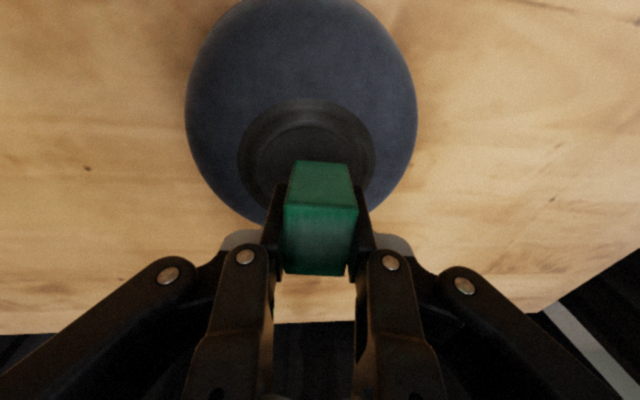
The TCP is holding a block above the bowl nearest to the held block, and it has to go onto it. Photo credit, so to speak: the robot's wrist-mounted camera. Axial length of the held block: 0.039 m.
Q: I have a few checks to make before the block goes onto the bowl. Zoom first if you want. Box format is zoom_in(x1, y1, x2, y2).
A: zoom_in(200, 80, 420, 300)
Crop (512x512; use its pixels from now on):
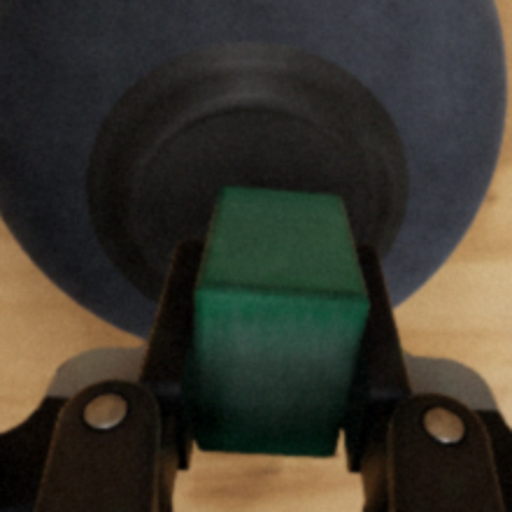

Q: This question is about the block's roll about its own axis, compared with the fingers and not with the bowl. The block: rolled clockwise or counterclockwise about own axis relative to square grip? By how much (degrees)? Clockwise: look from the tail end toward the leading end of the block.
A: Clockwise, 2°

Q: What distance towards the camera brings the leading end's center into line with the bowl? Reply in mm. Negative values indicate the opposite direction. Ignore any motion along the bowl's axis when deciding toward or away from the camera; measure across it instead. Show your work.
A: Leading end at [274, 261], bowl at [252, 217]
Gap along the axis ≈ 16.3 mm
Pushed straight on, it lands at [269, 223]
Its miss has a component of 7.5 px away from the camera
Scale that way ≈ 3.43 px/mm
Offset = 7.5 / 3.43 = 2.2 mm
=> +2.2

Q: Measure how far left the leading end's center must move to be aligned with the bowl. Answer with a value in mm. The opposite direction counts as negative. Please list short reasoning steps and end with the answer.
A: Leading end at [274, 261], bowl at [252, 217]
Gap along the axis ≈ 16.3 mm
Pushed straight on, it lands at [269, 223]
Its miss has a component of 16.6 px right
Scale that way ≈ 4.01 px/mm
Offset = 16.6 / 4.01 = 4.1 mm
=> +4.1

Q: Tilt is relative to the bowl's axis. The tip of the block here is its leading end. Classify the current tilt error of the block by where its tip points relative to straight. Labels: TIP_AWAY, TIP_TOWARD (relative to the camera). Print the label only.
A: TIP_AWAY

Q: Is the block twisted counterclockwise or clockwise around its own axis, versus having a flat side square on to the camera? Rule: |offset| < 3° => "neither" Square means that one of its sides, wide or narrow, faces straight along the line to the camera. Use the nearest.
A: Clockwise
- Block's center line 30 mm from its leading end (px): [273, 350]
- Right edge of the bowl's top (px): [385, 204]
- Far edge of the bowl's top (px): [263, 316]
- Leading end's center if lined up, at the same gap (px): [255, 255]
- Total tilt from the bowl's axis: 7°
